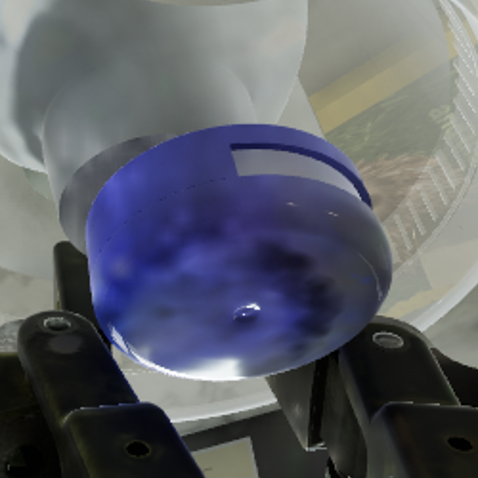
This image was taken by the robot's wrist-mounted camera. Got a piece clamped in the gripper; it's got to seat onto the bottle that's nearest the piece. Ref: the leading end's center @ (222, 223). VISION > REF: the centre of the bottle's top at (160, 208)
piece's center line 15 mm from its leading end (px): (245, 310)
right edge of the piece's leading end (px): (364, 195)
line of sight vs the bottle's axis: 48 deg
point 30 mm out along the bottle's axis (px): (194, 389)
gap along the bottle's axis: 3.4 mm
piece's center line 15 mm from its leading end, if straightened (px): (244, 308)
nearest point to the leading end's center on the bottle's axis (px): (164, 226)
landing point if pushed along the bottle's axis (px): (218, 206)
